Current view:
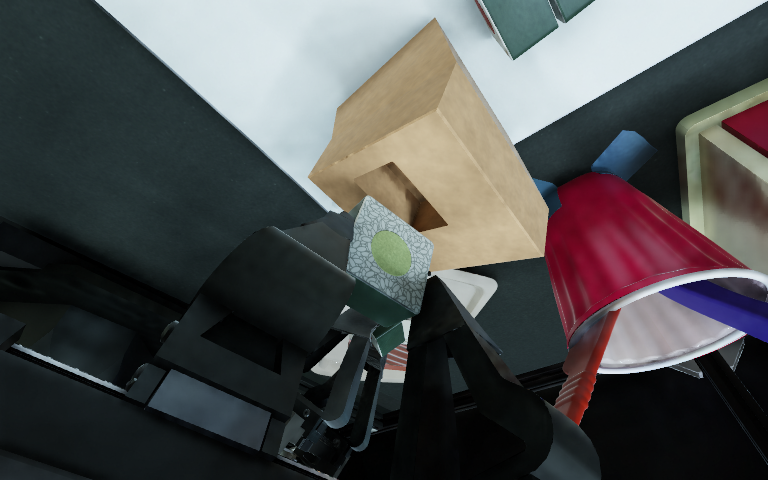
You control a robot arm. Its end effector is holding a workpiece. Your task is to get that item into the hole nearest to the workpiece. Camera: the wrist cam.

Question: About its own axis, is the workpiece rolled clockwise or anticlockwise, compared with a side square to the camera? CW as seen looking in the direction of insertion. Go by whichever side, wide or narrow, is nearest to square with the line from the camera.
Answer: Clockwise
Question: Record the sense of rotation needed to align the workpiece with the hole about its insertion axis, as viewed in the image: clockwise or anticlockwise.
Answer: clockwise
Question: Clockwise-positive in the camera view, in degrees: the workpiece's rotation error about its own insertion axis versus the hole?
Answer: -14.4°
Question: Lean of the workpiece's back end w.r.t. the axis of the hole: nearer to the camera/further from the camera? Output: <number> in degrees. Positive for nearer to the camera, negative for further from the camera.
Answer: 7.8
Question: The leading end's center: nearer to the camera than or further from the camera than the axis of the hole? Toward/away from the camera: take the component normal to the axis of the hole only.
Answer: Further
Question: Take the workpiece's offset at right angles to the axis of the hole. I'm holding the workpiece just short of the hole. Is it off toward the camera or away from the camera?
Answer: It's off away from the camera.
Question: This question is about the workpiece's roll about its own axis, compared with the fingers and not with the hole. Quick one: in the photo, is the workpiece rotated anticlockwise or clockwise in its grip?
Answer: It's rotated anticlockwise in its grip.
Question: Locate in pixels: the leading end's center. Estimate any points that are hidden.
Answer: (388, 229)
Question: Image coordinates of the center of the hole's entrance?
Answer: (401, 202)
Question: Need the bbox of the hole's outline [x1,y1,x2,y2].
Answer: [352, 161, 449, 235]
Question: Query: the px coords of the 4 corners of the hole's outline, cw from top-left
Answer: (352, 179), (392, 161), (449, 225), (407, 235)
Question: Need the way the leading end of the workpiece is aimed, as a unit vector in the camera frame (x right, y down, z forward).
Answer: [0.27, -0.72, 0.64]
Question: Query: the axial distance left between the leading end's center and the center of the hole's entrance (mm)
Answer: 13.4 mm
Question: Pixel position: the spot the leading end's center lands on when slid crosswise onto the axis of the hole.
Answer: (391, 225)
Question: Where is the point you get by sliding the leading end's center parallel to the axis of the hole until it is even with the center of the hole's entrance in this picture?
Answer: (397, 207)
